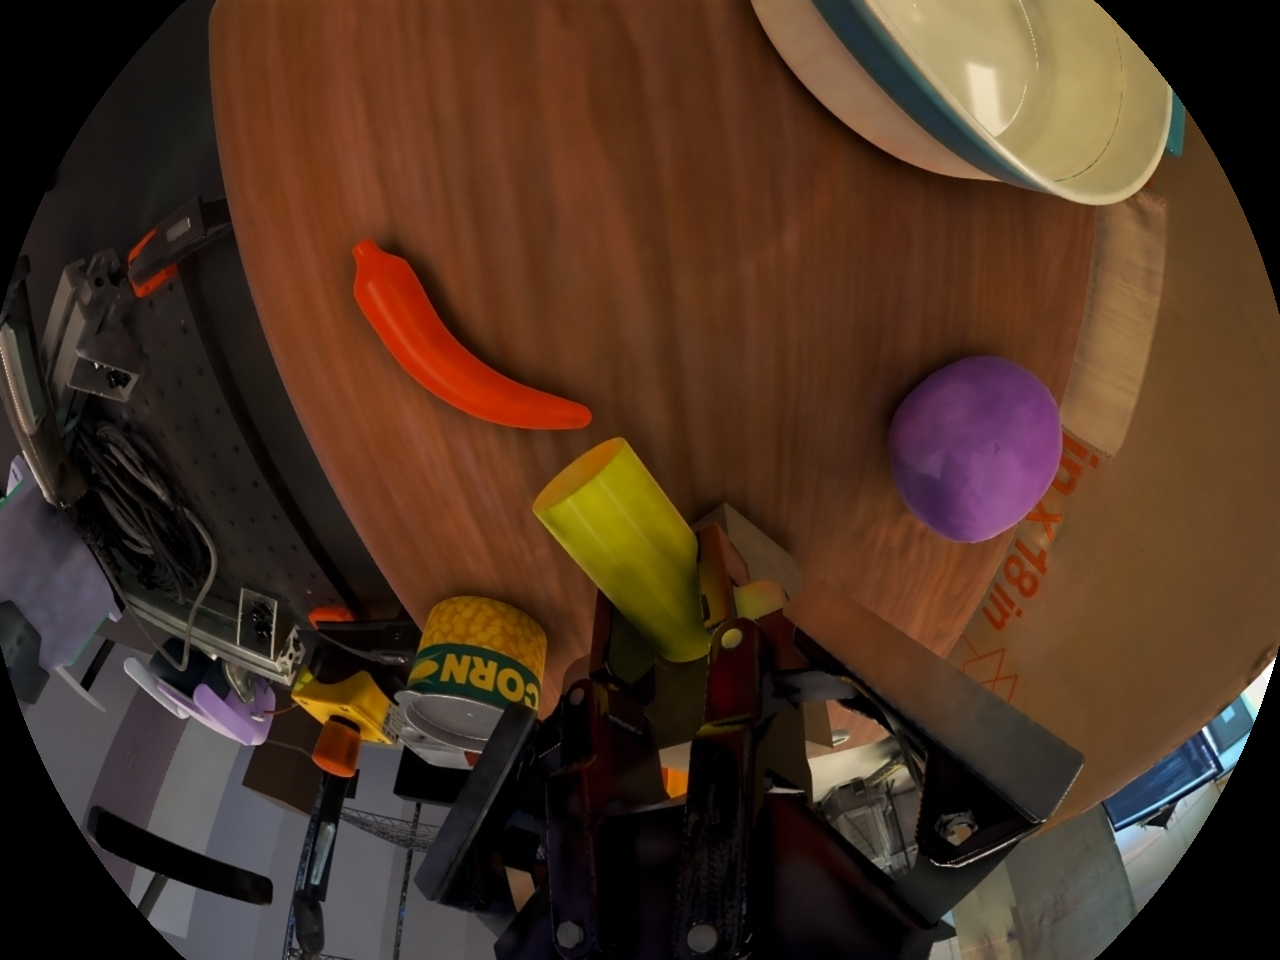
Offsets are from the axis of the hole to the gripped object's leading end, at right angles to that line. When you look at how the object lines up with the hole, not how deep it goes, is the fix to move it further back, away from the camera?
Yes

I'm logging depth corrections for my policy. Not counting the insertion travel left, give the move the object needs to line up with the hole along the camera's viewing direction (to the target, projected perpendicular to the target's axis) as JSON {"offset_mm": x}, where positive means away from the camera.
{"offset_mm": 12.1}

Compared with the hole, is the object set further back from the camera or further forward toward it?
Further forward

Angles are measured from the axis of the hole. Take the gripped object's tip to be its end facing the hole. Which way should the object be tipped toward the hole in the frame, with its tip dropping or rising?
rising

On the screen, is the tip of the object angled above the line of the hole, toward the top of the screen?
No
